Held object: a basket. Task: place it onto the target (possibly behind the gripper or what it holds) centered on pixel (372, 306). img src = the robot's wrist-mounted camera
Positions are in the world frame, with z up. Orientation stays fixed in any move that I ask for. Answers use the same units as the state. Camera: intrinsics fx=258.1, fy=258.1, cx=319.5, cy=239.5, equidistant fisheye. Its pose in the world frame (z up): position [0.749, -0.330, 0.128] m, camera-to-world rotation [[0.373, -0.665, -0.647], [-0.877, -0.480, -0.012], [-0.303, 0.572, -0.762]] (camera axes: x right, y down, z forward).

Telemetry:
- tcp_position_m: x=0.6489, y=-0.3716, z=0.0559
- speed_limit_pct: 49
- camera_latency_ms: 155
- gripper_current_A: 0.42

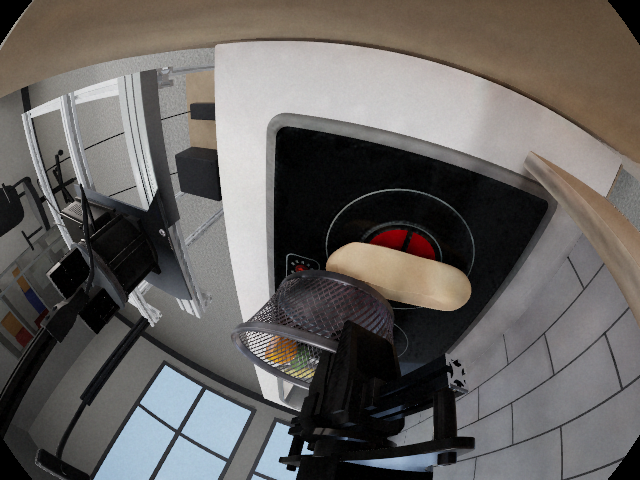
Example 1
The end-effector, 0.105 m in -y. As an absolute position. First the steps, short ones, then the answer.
Now at x=0.6489, y=-0.3716, z=0.0559
Move by x=0.0000, y=-0.1050, z=0.0000
x: 0.6489 + 0.0000 = 0.6489
y: -0.3716 - 0.1050 = -0.4766
z: 0.0559 + 0.0000 = 0.0559
Answer: x=0.6489, y=-0.4766, z=0.0559
